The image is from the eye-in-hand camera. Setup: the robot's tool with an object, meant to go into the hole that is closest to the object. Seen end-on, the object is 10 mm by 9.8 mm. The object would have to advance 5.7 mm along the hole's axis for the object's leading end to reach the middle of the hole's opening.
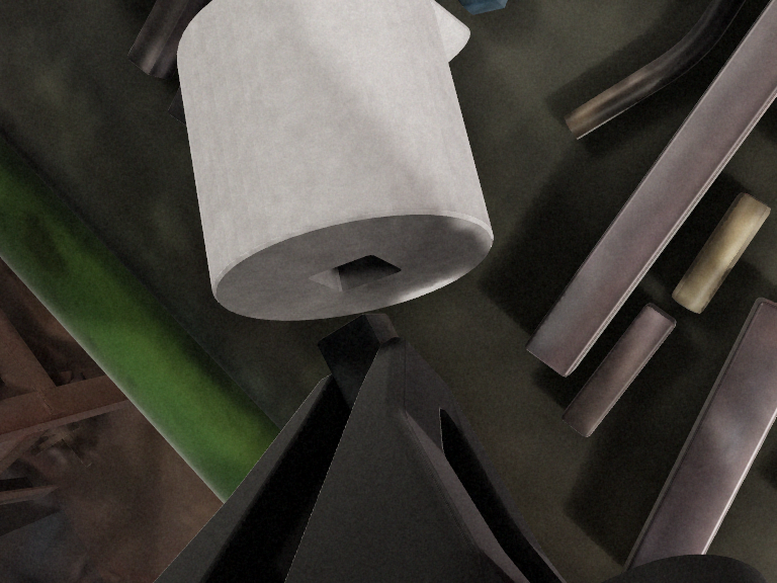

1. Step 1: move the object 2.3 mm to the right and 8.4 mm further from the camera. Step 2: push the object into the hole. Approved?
Not yet. That move goes the wrong way. Tilt the object's rear end 16° to the left and 5° nearer to the camera, pivoting on its leading end. Move the object 2.3 mm to the right and 8.4 mm nearer to the camera. Then guide it straight in.
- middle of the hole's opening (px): [355, 274]
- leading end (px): [351, 326]
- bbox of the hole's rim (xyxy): [306, 254, 403, 292]
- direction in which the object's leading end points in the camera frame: [-0.46, -0.87, 0.19]
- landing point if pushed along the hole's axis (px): [344, 293]
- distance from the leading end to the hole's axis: 8.8 mm
